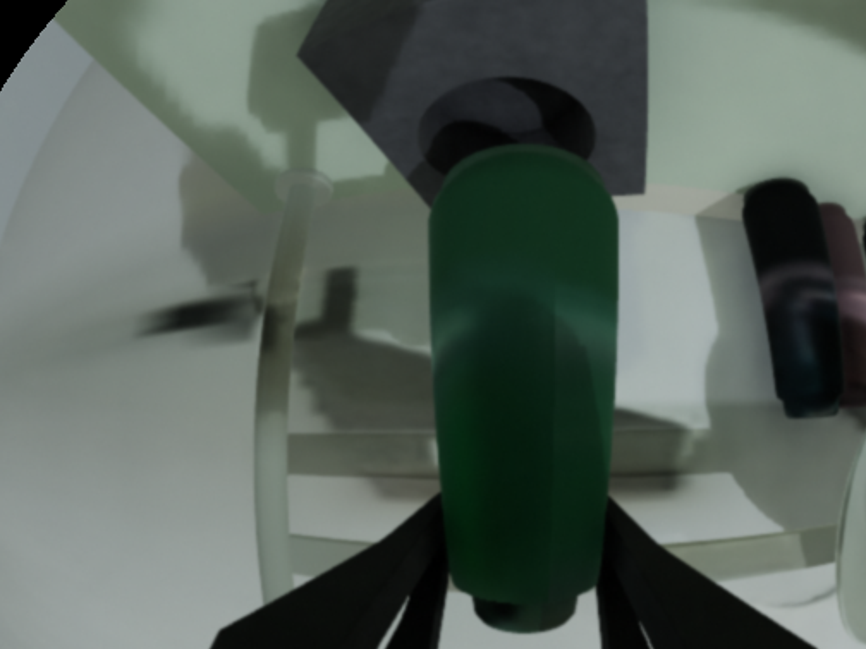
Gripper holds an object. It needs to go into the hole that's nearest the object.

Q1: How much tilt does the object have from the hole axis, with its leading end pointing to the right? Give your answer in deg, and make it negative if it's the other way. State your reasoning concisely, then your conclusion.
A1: Leading end at (523, 194)
50 mm back along its center line: (524, 354)
If it were straight, that would be at (525, 354)
The difference has a component of 1.2 px to the left
At about 3.79 px/mm, that's 1.2 / 3.79 = 0.3 mm
Its back end leans asin(0.3 / 50) = 0° that way
Answer: 0
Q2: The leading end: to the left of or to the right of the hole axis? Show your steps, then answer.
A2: Leading end at (523, 194), hole at (506, 141)
Gap along the axis ≈ 19.5 mm
Pushed straight in, it lands at (522, 148)
Its miss has a component of 16.3 px to the right
Scale that way ≈ 3.16 px/mm
Offset = 16.3 / 3.16 = 5.2 mm
Answer: right
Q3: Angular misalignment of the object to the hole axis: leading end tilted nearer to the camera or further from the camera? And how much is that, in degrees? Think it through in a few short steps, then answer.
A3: Leading end at (523, 194)
50 mm back along its center line: (524, 354)
If it were straight, that would be at (525, 354)
The difference has a component of 0.4 px further from the camera
At about 0.86 px/mm, that's 0.4 / 0.86 = 0.5 mm
Its back end leans asin(0.5 / 50) = 1° that way, so its leading end points nearer to the camera
Answer: nearer, 1°
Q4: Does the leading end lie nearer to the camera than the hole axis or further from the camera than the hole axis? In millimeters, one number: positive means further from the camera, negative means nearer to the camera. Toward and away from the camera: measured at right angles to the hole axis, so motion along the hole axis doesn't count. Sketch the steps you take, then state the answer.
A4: Leading end at (523, 194), hole at (506, 141)
Gap along the axis ≈ 19.5 mm
Pushed straight in, it lands at (522, 148)
Its miss has a component of 6.3 px further from the camera
Scale that way ≈ 1.96 px/mm
Offset = 6.3 / 1.96 = 3.2 mm
Answer: 3.2
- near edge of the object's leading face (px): (525, 143)
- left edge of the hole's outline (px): (418, 146)
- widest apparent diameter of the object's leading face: 163 px
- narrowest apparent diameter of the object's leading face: 89 px
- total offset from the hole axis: 6.1 mm
